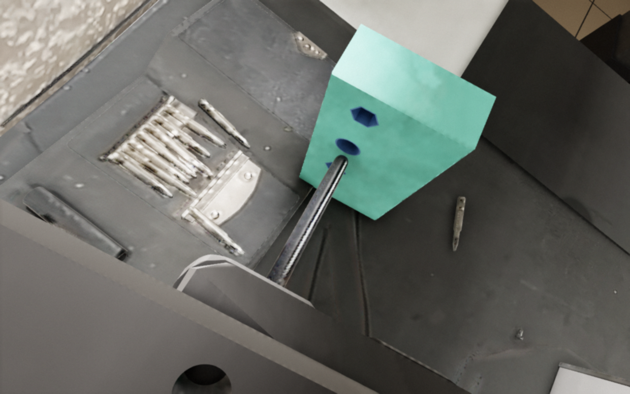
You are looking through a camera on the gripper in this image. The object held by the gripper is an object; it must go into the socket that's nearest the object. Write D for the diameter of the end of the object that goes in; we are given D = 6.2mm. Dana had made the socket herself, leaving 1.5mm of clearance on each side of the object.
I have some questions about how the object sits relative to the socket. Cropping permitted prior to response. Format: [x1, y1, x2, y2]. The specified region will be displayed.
[270, 120, 380, 230]
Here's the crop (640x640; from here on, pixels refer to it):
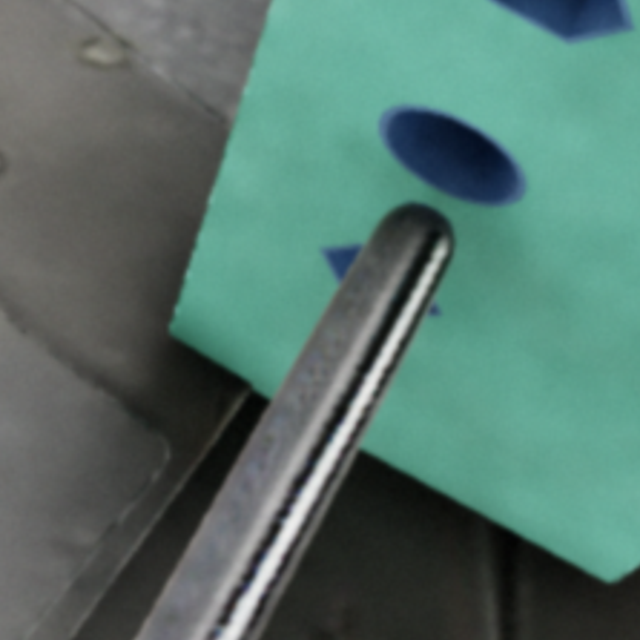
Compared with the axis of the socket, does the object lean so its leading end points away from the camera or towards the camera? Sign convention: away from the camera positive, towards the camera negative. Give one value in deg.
-4
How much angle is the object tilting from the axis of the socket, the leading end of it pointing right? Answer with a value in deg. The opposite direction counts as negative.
0
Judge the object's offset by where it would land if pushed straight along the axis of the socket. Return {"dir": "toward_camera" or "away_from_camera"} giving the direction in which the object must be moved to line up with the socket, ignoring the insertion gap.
{"dir": "toward_camera"}
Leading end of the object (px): (432, 209)
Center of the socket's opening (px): (451, 156)
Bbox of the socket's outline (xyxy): [385, 110, 518, 201]
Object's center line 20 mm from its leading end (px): (287, 474)
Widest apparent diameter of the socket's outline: 146 px
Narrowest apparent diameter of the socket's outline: 67 px
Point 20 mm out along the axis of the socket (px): (308, 421)
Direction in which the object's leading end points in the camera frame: [0.47, -0.85, 0.25]
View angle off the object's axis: 68 degrees
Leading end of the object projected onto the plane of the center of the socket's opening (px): (445, 186)
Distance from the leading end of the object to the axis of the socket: 4 mm
